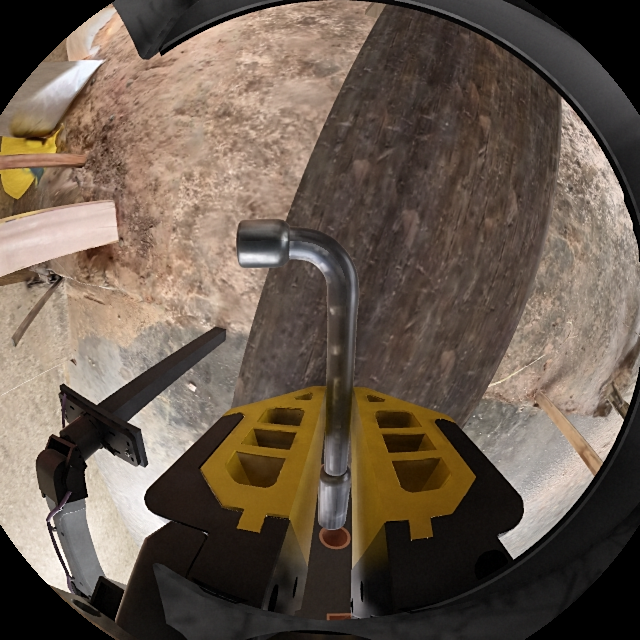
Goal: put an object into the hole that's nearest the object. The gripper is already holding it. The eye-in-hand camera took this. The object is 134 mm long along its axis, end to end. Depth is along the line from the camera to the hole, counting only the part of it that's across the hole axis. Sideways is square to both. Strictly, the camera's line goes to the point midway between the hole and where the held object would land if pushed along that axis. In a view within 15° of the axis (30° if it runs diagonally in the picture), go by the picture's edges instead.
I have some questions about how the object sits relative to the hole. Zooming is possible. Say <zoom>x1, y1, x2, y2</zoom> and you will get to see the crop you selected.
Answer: <zoom>270, 420, 440, 590</zoom>
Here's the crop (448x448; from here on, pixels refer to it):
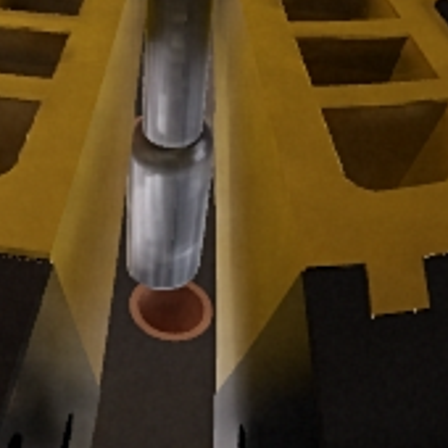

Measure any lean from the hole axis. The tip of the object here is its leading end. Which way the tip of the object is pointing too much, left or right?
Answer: It points too much to the right.

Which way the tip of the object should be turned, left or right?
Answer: It should be turned to the left.
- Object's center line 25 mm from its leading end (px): (165, 186)
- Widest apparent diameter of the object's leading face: 73 px
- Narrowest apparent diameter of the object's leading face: 54 px
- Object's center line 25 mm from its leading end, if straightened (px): (197, 191)
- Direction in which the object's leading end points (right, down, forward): [0.01, 0.98, 0.20]

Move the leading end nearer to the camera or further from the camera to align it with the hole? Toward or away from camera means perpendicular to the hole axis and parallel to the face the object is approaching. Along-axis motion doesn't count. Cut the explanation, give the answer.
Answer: Further
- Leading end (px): (162, 264)
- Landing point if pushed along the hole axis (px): (126, 334)
